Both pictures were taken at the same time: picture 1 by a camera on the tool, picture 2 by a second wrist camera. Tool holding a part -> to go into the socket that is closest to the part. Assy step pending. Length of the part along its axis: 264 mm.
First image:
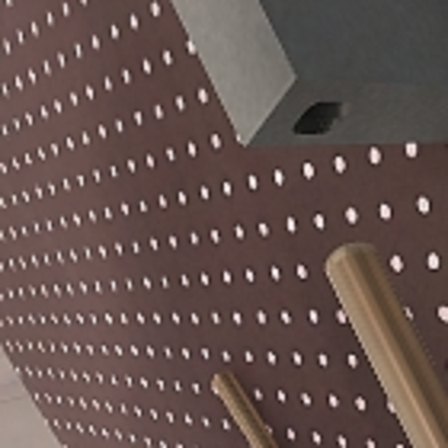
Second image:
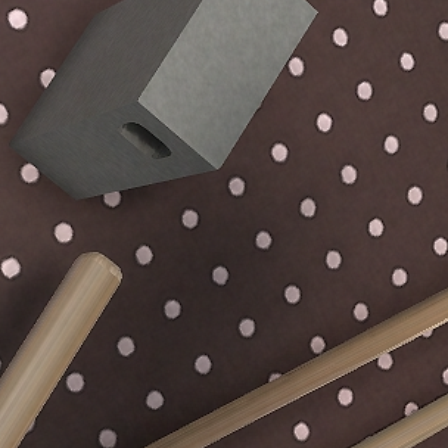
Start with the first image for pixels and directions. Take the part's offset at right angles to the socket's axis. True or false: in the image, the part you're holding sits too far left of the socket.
True

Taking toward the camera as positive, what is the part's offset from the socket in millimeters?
7.6 mm

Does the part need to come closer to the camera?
No.

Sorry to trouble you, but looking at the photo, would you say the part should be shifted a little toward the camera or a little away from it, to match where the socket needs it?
away
